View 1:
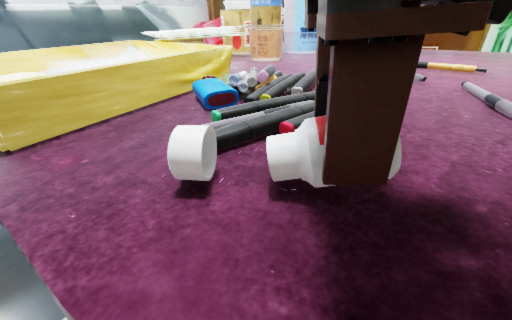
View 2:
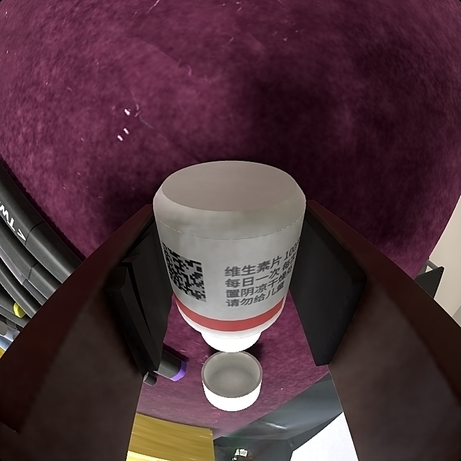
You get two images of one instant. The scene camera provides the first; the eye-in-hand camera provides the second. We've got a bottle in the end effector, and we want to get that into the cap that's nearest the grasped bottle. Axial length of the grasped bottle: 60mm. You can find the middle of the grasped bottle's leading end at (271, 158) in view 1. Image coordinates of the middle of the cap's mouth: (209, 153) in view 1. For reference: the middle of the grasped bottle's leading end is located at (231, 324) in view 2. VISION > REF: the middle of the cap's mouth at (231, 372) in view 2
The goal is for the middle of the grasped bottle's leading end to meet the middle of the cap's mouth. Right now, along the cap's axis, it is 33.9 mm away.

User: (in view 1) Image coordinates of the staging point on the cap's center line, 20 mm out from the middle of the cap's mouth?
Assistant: (245, 154)

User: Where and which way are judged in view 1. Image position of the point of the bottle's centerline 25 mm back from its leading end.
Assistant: (318, 152)

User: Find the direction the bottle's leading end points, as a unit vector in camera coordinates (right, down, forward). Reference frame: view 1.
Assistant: [-0.97, 0.14, 0.21]

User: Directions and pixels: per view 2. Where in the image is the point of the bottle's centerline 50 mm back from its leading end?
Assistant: (229, 215)

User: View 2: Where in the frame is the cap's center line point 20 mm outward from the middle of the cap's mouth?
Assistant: (231, 348)

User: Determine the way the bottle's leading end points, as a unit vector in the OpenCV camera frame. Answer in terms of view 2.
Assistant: [0.01, 0.83, 0.56]

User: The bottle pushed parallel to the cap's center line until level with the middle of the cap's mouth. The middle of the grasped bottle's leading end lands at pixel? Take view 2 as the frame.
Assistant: (232, 369)

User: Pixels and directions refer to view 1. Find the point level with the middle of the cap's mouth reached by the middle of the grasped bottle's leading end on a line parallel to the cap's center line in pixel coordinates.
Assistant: (210, 156)

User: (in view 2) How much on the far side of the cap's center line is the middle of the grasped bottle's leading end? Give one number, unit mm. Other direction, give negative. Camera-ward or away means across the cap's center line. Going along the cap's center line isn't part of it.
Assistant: 2

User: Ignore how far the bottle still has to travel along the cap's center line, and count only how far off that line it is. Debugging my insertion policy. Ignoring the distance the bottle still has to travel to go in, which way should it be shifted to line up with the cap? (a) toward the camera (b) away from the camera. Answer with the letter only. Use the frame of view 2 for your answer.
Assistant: a

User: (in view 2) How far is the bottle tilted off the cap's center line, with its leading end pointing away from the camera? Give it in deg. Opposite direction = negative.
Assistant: 12

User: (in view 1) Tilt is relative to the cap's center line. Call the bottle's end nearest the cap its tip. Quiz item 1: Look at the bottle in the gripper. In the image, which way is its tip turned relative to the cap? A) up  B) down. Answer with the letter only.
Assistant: B
